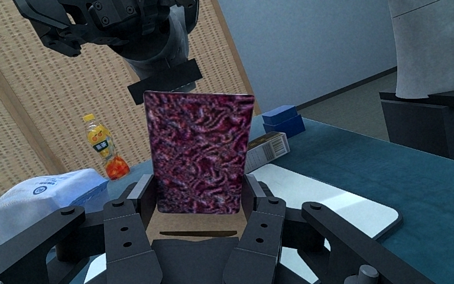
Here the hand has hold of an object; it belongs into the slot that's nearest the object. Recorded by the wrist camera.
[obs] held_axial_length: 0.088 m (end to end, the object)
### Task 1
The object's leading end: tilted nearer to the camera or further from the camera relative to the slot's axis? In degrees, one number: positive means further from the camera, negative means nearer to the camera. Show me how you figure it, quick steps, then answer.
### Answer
Leading end at (199, 213)
50 mm back along its center line: (199, 154)
If it were straight, that would be at (199, 148)
The difference has a component of 5.3 px nearer to the camera
At about 0.74 px/mm, that's 5.3 / 0.74 = 7.2 mm
Its tail end leans asin(7.2 / 50) = 8° that way, so its leading end points further from the camera
Final answer: 8
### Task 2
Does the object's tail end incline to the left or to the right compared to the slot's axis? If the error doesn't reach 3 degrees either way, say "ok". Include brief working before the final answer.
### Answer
Leading end at (199, 213)
50 mm back along its center line: (199, 154)
If it were straight, that would be at (199, 148)
The difference has a component of 0.2 px to the right
At about 1.69 px/mm, that's 0.2 / 1.69 = 0.1 mm
Its tail end leans asin(0.1 / 50) = 0° that way
Final answer: ok
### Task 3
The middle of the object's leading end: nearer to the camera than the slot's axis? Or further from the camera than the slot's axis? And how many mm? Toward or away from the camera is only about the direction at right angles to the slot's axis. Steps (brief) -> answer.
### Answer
Leading end at (199, 213), slot at (198, 234)
Gap along the axis ≈ 27.8 mm
Pushed straight in, it lands at (199, 243)
Its miss has a component of 8.9 px nearer to the camera
Scale that way ≈ 1.02 px/mm
Offset = 8.9 / 1.02 = 8.7 mm
Final answer: 8.7 mm nearer
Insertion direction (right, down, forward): [-0.05, 0.91, 0.40]
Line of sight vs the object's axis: 41 degrees
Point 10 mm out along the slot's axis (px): (198, 224)
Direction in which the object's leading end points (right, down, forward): [-0.07, 0.85, 0.53]
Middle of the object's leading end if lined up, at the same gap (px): (198, 205)
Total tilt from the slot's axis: 8 degrees
